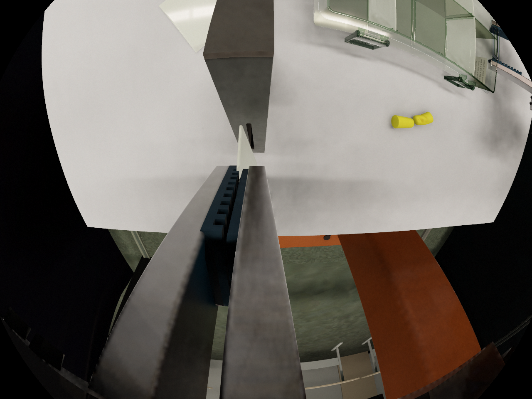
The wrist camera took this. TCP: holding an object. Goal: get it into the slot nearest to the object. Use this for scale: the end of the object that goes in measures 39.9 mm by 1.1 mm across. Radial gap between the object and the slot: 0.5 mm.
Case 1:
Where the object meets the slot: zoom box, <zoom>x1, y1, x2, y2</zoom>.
<zoom>210, 80, 310, 180</zoom>
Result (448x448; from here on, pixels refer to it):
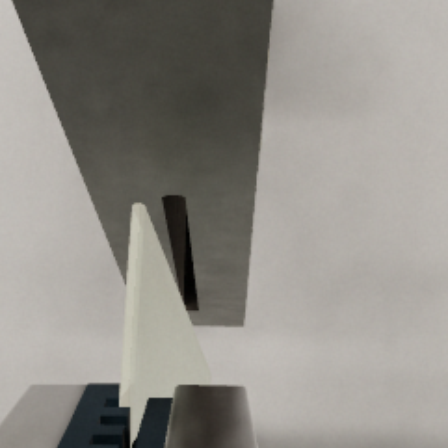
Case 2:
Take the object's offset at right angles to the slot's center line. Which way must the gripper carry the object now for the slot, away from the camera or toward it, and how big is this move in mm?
Away from the camera, 4.5 mm.
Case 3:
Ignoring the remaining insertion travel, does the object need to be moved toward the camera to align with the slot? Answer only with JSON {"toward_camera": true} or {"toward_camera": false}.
{"toward_camera": false}
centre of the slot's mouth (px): [183, 264]
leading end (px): [179, 299]
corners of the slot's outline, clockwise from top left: [161, 195], [185, 195], [198, 310], [183, 310]
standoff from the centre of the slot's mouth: 5.1 mm
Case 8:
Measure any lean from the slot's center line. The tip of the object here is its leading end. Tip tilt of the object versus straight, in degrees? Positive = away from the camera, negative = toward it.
+9°
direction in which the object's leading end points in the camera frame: [0.01, -0.99, 0.15]
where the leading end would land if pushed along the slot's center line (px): [180, 251]
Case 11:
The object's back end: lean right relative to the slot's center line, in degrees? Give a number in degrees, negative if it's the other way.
-1
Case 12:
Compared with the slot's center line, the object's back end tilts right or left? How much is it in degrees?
left, 1°
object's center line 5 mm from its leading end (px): [177, 344]
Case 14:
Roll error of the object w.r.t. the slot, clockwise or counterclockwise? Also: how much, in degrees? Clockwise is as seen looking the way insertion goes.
counterclockwise, 7°
